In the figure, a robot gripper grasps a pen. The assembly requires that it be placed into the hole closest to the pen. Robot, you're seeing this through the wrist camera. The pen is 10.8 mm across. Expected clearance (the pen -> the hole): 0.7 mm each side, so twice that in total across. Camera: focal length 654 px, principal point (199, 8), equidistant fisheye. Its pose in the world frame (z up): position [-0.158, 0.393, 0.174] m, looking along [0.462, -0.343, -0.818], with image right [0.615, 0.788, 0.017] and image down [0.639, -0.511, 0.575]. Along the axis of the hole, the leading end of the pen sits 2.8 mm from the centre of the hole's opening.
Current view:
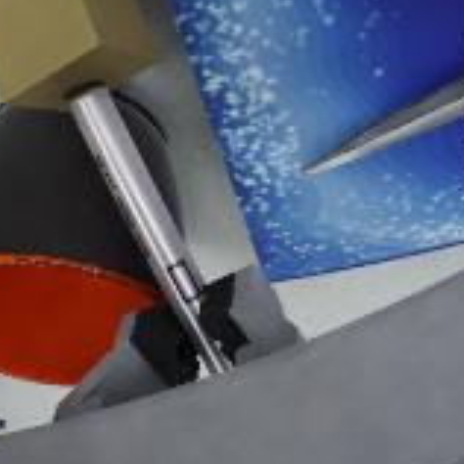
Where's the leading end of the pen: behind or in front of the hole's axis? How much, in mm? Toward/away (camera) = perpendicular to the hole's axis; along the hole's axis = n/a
Hard to tell from this view: somewhere between 7.0 mm in front and 4.0 mm behind. I'd look again from closer, or from another side.
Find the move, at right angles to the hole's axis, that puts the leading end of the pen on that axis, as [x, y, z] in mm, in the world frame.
[2.9, -3.0, -2.3]
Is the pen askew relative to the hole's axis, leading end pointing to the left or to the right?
Left
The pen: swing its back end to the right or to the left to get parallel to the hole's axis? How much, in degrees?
Left, 5 deg
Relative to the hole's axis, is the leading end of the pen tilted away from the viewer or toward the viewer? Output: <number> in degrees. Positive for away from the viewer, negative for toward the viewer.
-10
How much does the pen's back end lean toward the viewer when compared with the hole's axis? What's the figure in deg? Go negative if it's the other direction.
-10
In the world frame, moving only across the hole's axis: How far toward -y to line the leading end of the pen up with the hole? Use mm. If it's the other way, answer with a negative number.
3.0
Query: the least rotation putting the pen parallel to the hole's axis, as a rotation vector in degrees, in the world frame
[-1, -11, 1]
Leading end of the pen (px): (86, 94)
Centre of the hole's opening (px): (83, 90)
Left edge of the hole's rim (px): (62, 98)
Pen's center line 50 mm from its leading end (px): (173, 266)
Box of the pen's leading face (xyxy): [68, 85, 105, 103]
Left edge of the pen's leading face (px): (68, 103)
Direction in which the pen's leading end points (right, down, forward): [-0.45, -0.87, 0.18]
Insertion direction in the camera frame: [-0.40, -0.85, 0.35]
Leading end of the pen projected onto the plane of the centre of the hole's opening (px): (83, 84)
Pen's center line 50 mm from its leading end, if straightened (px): (160, 275)
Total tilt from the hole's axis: 11 deg
